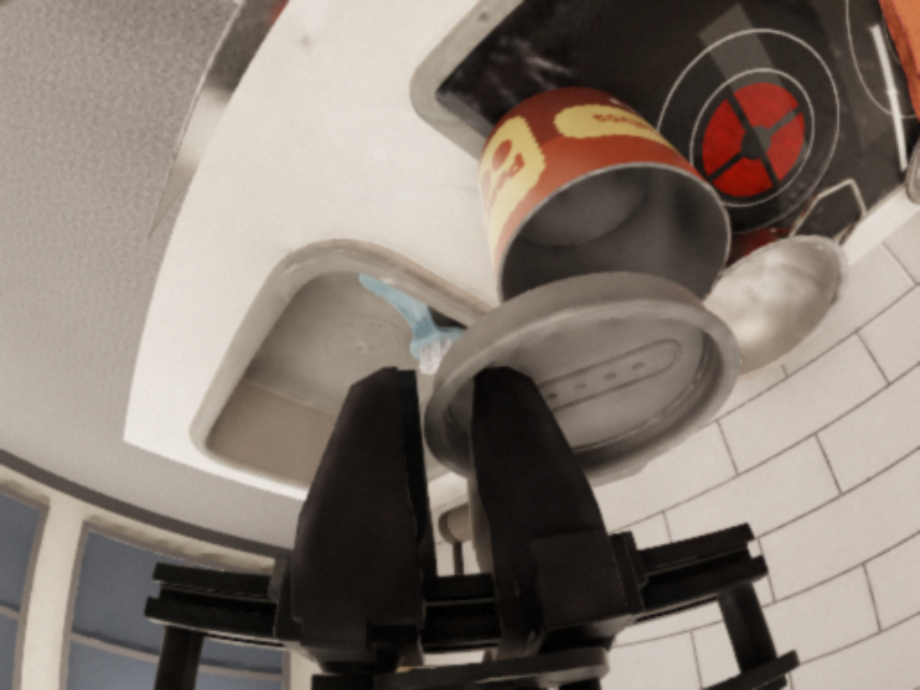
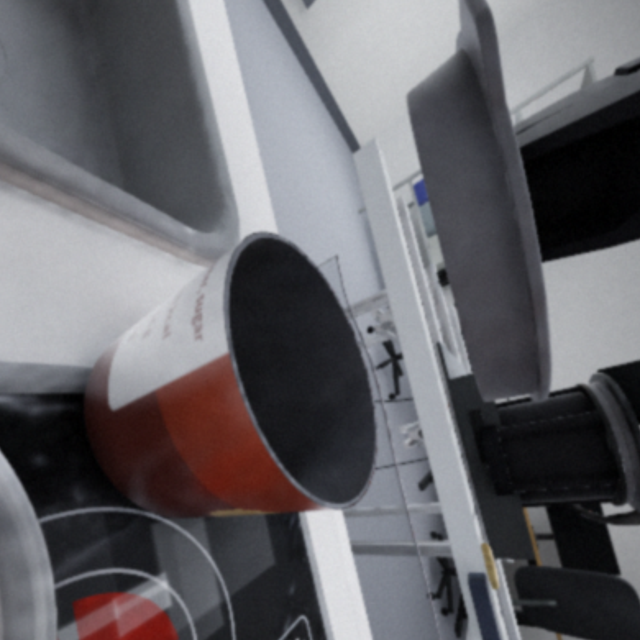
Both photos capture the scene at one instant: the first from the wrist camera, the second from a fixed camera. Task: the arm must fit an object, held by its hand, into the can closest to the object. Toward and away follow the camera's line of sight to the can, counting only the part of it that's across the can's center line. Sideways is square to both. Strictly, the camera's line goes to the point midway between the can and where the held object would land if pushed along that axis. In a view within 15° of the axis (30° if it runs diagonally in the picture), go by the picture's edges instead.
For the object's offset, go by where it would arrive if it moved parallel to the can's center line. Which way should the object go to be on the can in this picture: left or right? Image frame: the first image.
right

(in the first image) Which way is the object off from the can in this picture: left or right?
left
